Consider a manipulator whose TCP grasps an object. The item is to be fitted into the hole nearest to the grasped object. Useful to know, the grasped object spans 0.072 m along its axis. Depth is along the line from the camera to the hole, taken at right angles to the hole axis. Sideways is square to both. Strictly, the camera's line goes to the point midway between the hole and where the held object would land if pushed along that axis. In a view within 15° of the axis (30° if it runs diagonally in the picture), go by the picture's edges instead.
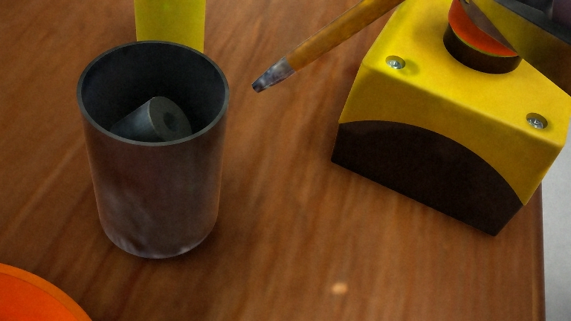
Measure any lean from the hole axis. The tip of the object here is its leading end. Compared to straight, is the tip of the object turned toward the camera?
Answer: Yes

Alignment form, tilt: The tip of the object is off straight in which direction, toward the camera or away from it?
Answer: The tip is off straight by 5° toward the camera.

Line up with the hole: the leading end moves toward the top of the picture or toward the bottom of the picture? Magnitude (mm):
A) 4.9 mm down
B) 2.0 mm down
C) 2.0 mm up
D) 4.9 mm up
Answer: D

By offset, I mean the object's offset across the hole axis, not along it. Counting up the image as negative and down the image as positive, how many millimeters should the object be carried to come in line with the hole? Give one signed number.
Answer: -4.9 mm

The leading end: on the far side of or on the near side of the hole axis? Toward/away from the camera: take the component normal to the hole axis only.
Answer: Near side

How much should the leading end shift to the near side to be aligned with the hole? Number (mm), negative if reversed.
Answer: -4.0

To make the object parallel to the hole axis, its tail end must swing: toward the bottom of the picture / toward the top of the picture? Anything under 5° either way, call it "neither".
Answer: neither

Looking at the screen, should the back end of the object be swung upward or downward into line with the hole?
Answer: downward

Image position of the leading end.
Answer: (255, 88)

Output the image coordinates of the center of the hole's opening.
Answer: (171, 122)

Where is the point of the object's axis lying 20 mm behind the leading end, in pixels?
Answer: (312, 48)

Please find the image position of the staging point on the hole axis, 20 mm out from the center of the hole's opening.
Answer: (219, 91)

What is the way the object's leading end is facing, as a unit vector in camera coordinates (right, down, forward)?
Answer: [-0.80, 0.49, 0.35]

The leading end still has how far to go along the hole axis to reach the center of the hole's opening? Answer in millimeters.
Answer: 32.3 mm

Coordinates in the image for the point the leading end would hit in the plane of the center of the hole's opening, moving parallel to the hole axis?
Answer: (174, 139)

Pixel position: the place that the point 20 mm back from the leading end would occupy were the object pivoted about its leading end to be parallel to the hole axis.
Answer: (313, 52)

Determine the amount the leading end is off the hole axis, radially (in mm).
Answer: 6.4
